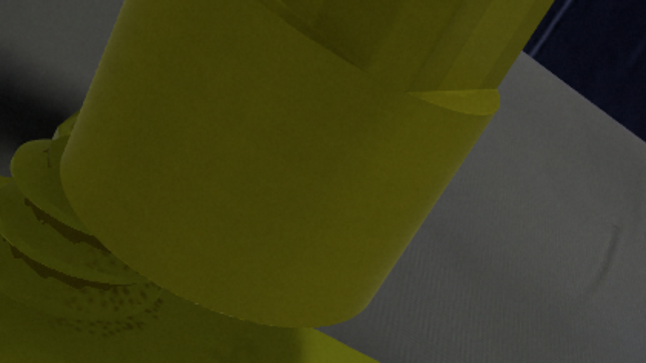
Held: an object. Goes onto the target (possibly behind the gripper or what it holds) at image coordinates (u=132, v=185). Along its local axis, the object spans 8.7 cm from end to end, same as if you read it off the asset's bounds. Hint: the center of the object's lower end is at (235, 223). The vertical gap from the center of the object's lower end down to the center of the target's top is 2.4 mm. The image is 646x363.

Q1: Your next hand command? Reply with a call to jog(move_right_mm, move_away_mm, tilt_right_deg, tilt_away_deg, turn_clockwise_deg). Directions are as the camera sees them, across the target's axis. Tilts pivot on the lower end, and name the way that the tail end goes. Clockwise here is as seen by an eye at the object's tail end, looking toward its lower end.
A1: jog(-12.6, 0.2, 4, 0, 0)
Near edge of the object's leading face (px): (196, 306)
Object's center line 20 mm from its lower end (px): (299, 103)
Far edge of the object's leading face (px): (263, 162)
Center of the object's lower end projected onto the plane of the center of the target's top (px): (227, 235)
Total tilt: 4°
